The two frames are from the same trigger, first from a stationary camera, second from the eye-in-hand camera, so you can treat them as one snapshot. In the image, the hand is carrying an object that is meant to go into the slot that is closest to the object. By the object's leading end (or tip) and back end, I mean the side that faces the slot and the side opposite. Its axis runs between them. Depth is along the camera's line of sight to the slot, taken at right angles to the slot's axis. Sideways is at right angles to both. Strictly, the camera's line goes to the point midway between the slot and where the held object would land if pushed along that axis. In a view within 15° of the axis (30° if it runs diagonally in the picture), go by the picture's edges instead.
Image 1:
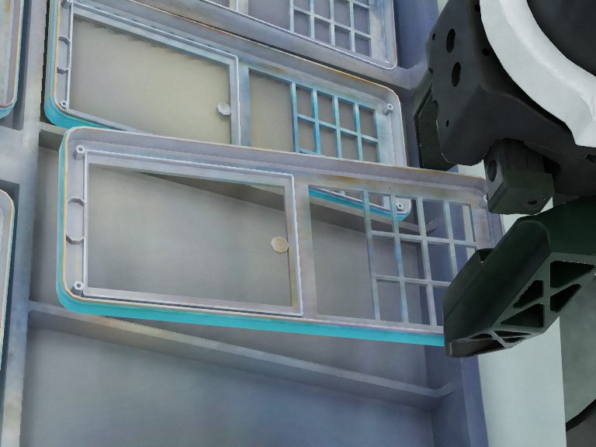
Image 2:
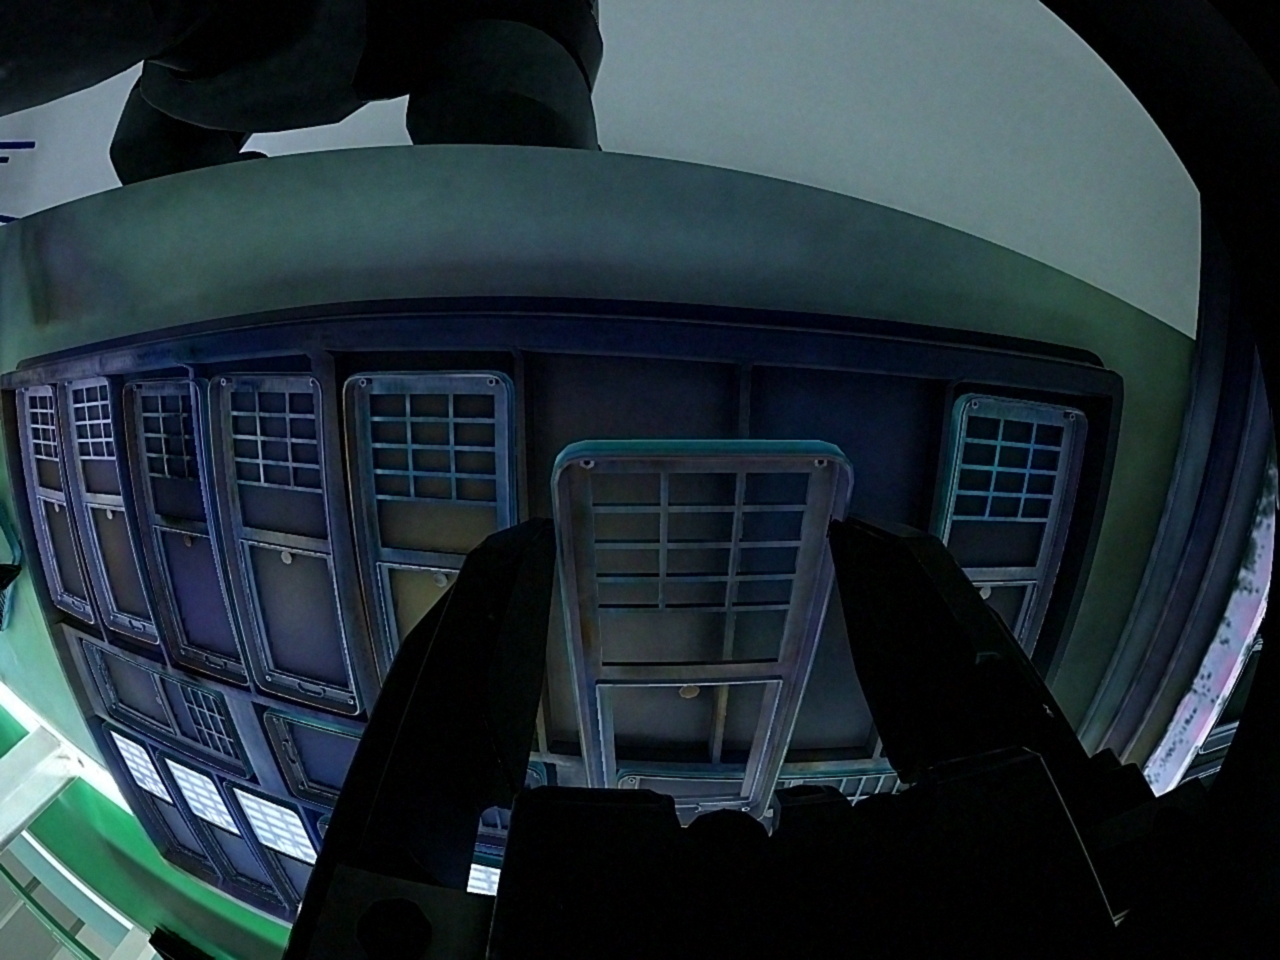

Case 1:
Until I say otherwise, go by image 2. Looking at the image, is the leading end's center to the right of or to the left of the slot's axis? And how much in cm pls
Right, 1.70 cm
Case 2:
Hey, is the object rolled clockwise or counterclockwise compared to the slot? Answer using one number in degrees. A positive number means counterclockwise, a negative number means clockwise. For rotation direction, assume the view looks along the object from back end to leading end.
1
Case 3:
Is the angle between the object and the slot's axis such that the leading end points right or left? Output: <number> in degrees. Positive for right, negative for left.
-3
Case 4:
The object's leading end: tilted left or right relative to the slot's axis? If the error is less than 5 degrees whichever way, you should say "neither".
neither
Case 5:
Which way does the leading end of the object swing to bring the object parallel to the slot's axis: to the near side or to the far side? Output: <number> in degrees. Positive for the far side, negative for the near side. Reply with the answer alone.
13
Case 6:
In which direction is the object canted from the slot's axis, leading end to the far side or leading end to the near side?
Near side
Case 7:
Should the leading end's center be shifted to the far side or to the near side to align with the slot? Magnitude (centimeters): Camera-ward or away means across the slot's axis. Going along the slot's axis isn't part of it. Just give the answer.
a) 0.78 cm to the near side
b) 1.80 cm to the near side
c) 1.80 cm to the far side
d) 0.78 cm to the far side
a
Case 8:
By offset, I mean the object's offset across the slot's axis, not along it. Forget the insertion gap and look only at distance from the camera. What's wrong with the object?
Too far from the camera.
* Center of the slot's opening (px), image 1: (248, 263)
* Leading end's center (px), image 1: (287, 247)
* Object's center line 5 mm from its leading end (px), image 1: (292, 238)
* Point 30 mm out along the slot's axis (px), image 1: (298, 212)
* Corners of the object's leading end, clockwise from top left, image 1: (59, 138), (486, 191), (510, 354), (55, 313)
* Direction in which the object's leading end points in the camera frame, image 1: [-0.30, 0.50, 0.81]
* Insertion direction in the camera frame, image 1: [-0.50, 0.50, 0.70]
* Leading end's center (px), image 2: (689, 681)
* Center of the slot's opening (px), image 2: (629, 591)
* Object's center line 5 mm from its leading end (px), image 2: (690, 696)
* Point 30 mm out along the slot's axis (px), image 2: (622, 642)
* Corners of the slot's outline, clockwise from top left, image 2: (522, 350), (742, 352), (712, 764), (546, 757)
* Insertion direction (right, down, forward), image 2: [0.04, -0.25, 0.97]
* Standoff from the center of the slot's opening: 3.49 cm
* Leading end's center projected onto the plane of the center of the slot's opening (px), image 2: (685, 615)
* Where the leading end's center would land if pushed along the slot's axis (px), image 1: (228, 305)
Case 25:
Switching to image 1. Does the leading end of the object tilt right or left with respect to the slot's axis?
Right
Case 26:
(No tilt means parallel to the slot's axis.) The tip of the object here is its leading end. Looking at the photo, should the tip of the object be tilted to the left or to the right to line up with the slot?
To the left.
